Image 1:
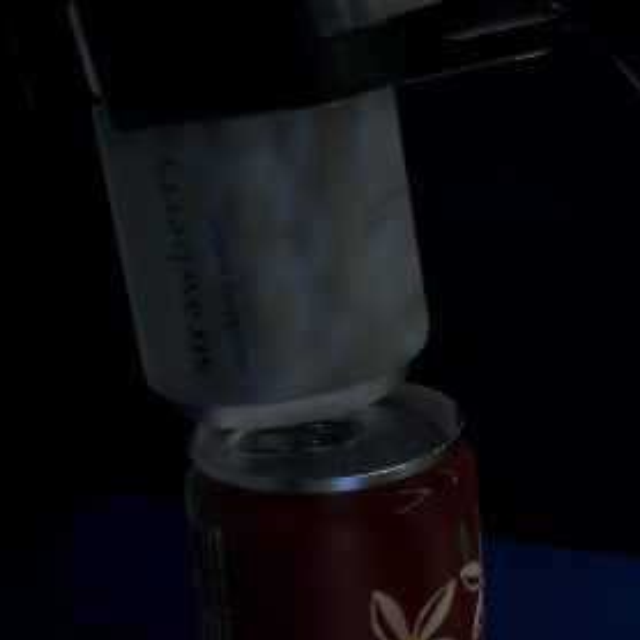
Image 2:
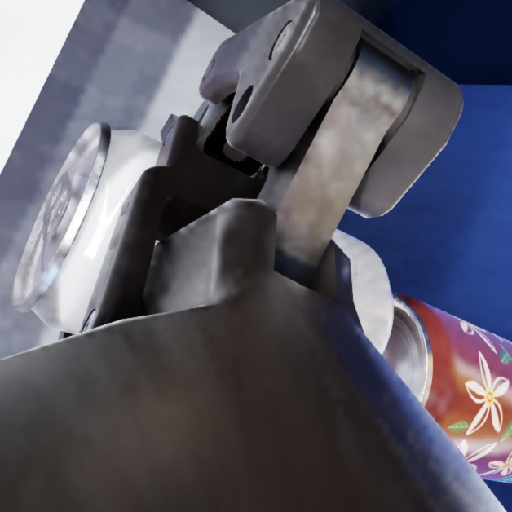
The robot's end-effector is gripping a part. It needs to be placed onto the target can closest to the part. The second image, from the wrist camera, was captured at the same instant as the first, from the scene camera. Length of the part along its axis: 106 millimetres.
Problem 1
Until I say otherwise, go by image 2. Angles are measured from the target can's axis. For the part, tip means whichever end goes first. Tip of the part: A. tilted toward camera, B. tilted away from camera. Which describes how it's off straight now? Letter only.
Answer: A

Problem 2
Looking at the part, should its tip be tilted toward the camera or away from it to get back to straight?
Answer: away

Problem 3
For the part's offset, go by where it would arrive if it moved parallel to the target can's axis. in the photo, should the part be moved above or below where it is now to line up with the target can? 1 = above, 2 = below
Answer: 2

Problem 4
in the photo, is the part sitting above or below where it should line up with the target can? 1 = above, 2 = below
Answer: 1

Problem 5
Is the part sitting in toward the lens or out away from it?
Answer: out

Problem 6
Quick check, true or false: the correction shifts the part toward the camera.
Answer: True

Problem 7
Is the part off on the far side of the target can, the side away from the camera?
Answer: Yes
